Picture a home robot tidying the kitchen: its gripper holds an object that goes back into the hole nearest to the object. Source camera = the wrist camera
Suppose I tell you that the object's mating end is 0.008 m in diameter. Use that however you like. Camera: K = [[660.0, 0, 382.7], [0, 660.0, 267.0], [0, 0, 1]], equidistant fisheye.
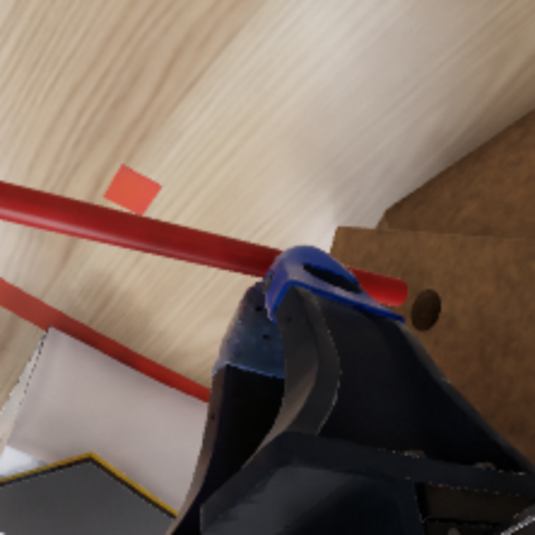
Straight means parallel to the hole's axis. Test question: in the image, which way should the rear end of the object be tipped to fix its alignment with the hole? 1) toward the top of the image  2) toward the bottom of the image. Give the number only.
1
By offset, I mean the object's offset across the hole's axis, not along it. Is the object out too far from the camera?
No
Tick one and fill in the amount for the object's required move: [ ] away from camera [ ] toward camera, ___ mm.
Away from camera, 2.1 mm
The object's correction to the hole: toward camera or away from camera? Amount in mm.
Away from camera, 2.1 mm.
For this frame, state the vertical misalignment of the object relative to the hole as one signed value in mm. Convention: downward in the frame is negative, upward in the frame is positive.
+2.7 mm
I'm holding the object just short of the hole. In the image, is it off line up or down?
up
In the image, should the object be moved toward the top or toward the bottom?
Bottom
